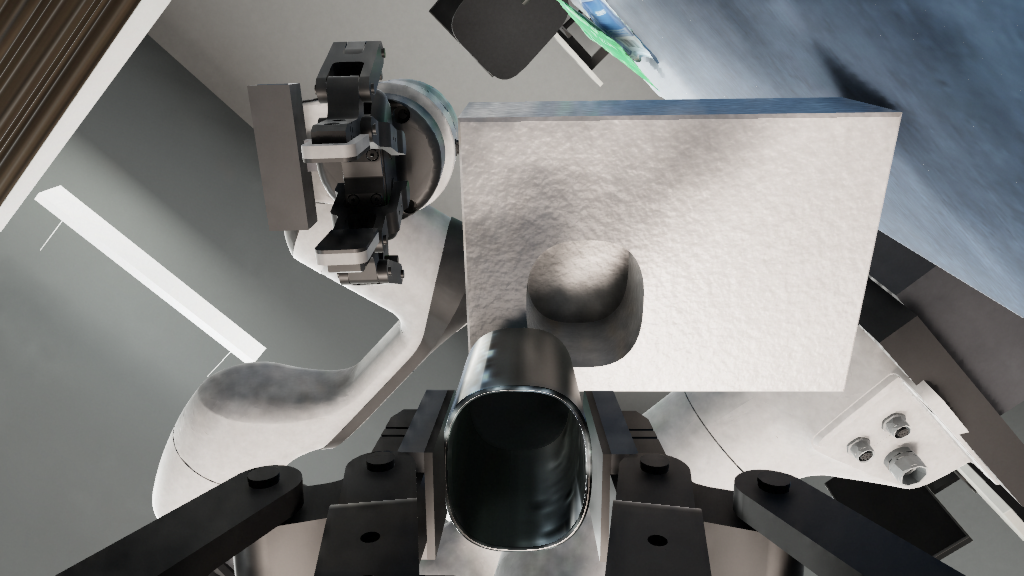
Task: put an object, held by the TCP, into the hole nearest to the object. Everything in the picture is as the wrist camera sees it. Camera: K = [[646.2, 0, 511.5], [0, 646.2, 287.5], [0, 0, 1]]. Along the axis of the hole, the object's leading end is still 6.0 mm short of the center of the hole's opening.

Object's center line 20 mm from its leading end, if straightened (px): (518, 431)
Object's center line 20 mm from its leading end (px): (518, 417)
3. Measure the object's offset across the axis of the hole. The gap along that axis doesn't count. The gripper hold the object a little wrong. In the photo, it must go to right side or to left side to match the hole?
Right side
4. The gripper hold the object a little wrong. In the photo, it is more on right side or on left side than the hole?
Left side
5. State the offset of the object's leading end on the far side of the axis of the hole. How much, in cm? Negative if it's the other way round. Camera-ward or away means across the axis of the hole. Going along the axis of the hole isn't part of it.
2.21
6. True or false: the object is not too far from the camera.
False
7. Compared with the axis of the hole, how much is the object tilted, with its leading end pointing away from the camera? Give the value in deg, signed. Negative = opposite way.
11
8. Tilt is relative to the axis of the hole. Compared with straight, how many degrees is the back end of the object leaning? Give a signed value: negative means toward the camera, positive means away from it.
-11°
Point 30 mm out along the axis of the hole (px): (594, 358)
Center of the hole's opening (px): (584, 306)
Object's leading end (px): (519, 389)
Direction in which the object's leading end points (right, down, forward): [0.02, -0.19, 0.98]
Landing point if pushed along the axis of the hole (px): (519, 379)
